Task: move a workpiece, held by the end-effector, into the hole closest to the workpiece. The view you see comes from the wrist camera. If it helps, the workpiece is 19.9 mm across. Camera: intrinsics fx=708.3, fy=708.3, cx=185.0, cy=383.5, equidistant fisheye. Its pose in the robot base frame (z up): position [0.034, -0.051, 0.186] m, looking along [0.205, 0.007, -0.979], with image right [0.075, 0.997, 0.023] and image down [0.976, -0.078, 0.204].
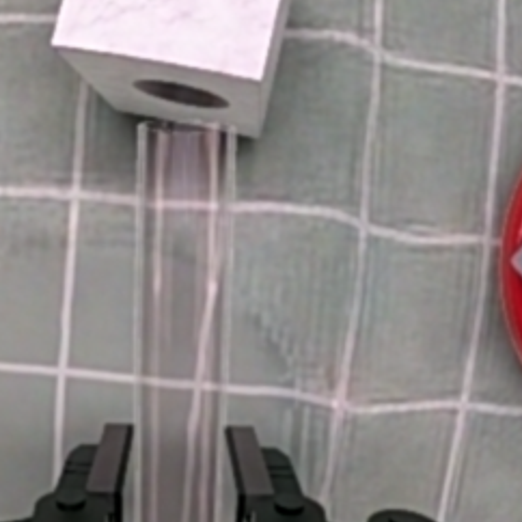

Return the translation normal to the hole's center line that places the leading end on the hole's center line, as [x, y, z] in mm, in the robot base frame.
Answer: [-0.8, -2.7, -2.3]

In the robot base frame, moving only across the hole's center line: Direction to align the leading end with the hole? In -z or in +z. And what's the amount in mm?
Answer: Unclear from this view: somewhere between 10.0 mm -z and 0.0 mm. A closer look or another angle would help.

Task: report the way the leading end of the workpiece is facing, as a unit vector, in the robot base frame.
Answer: [-0.99, 0.10, 0.02]

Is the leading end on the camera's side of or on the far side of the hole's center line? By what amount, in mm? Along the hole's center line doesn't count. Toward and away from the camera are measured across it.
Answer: Hard to tell from this view: probably between 6.0 mm to the camera's side and 4.0 mm to the far side. A closer look or another angle would help.

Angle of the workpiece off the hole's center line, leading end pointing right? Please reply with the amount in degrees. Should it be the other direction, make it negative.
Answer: -11.3

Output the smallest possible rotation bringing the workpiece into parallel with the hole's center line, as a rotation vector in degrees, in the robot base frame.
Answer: [0, -1, -11]
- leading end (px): [187, 126]
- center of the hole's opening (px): [181, 94]
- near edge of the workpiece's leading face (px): [189, 118]
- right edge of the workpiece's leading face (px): [235, 128]
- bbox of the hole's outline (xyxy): [132, 79, 230, 108]
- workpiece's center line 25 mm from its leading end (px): [184, 246]
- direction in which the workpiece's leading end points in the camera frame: [0.03, -0.98, -0.22]
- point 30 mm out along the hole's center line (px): [149, 232]
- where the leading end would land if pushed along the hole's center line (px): [194, 95]
